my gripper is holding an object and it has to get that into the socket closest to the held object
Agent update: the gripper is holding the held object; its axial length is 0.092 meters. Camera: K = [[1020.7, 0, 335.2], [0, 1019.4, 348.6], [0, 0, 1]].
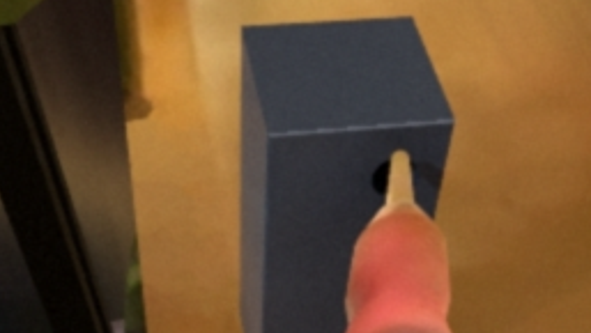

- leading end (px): (400, 158)
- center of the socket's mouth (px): (394, 177)
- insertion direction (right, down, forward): [-0.20, -0.78, 0.59]
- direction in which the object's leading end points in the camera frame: [0.03, -0.71, 0.71]
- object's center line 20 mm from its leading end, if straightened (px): (429, 240)
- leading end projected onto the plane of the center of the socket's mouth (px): (396, 147)
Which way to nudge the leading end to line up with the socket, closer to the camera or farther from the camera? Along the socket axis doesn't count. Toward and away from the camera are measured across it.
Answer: farther
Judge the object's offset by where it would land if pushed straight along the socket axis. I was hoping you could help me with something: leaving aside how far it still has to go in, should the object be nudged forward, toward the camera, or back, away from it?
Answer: back
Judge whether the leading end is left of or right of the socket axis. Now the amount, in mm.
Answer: 2.0 mm right
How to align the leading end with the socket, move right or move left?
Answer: left
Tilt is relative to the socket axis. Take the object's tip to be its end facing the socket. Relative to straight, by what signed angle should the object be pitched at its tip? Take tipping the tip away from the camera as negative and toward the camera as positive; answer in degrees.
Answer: +12.0°
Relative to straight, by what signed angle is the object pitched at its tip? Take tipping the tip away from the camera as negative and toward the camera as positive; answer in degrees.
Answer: -12.0°
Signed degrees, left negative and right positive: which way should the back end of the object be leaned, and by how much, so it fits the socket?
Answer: +10.3°
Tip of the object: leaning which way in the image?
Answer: Right
